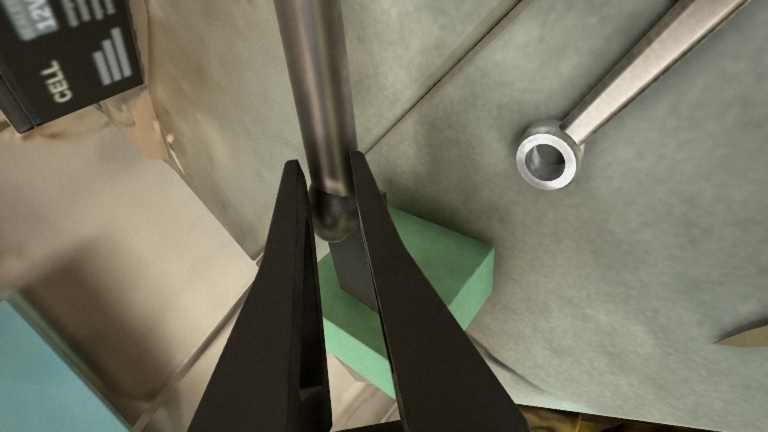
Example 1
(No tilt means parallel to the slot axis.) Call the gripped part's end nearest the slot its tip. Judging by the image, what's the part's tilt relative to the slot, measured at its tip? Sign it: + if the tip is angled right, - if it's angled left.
-3°

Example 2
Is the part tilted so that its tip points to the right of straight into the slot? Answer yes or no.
no

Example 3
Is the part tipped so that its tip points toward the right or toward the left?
Its tip points toward the left.

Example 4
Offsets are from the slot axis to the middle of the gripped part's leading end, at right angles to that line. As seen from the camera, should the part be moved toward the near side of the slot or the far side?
far
